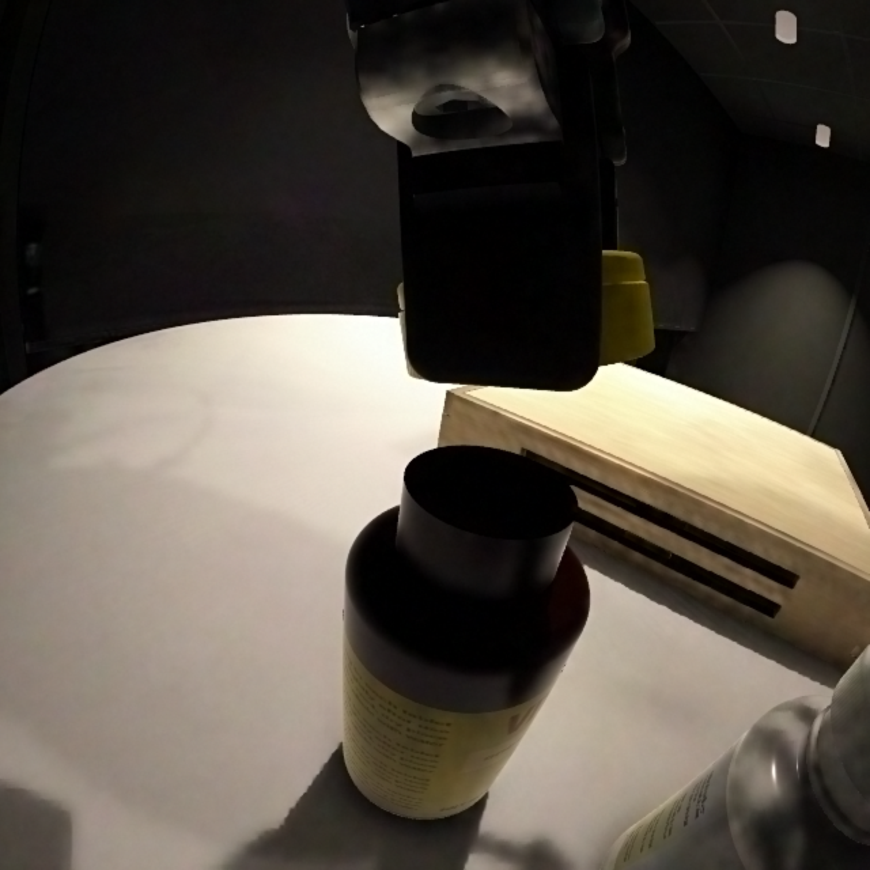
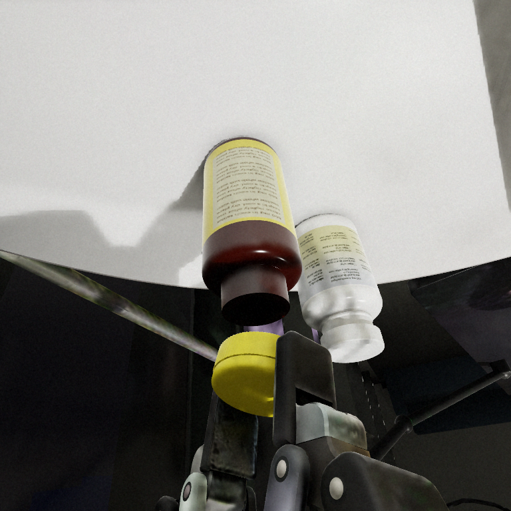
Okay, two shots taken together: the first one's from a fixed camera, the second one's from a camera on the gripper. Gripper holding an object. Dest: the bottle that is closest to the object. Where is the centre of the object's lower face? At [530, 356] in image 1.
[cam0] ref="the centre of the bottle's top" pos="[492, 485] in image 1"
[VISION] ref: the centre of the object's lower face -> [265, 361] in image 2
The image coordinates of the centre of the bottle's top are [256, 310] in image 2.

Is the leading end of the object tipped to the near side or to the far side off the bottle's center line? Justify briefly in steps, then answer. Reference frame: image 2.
If it were straight, the object would be seen about 70° from end-on
It's seen about 58° from end-on
Its back end leans 70 - 58 = 12° to the near side, so its leading end points to the far side
Answer: Far side
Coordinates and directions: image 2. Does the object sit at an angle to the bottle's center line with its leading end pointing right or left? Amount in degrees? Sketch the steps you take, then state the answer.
Leading end at [265, 361]
10 mm back along its center line: [261, 383]
If it were straight, that would be at [267, 385]
The difference has a component of 6.1 px left
At about 2.5 px/mm, that's 6.1 / 2.5 = 2.4 mm
Its back end leans asin(2.4 / 10) = 14° that way, so its leading end points right
Answer: Right, 14°
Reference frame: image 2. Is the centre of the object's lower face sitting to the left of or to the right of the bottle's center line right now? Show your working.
Leading end at [265, 361], bottle at [256, 310]
Gap along the axis ≈ 24.1 mm
Pushed straight on, it lands at [259, 310]
Its miss has a component of 4.0 px right
Scale that way ≈ 2.14 px/mm
Offset = 4.0 / 2.14 = 1.9 mm
Answer: Right
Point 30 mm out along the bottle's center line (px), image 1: [528, 319]
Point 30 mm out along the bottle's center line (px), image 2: [262, 375]
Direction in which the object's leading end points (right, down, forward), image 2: [0.17, -0.63, 0.76]
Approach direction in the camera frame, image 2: [-0.08, -0.78, 0.62]
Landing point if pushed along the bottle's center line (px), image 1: [501, 484]
